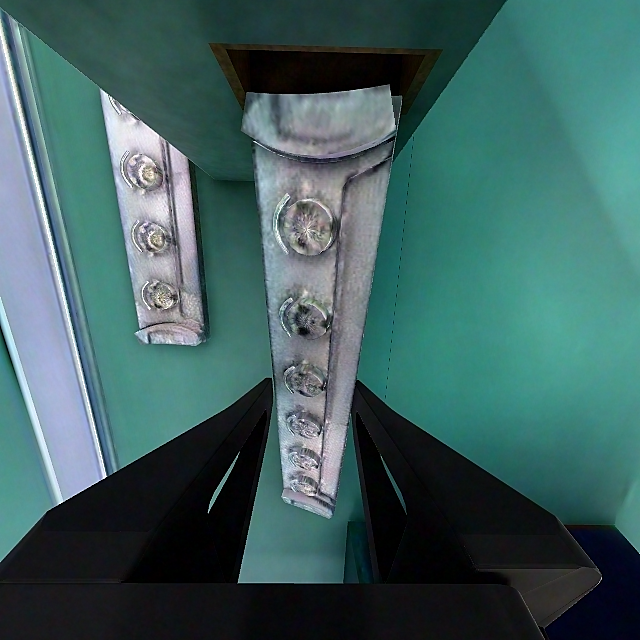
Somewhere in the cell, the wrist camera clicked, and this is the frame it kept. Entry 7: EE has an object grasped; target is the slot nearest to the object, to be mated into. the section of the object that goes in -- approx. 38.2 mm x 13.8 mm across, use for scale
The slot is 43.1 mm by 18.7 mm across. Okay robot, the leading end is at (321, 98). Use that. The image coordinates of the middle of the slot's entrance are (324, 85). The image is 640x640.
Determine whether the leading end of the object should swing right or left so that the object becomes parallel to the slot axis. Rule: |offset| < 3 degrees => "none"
none

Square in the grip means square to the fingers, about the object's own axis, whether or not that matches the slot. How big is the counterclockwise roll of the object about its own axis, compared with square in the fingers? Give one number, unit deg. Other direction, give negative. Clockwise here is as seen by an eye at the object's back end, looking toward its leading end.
+16

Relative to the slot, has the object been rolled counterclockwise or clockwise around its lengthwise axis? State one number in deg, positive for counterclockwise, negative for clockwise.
+15

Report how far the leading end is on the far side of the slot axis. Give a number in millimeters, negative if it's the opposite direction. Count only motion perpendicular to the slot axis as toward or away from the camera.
-3.7

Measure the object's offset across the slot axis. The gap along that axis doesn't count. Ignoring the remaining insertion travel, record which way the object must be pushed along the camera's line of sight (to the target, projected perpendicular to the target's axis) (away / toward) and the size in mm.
Away, 3.7 mm

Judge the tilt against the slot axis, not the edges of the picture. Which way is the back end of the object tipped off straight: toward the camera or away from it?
The back end is tipped away from the camera.

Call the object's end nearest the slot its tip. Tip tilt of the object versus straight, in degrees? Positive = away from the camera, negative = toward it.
-17°
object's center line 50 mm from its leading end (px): (316, 288)
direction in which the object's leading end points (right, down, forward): [0.03, -0.86, -0.51]
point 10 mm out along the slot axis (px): (323, 131)
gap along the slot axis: 5.0 mm
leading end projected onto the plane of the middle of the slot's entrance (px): (321, 73)
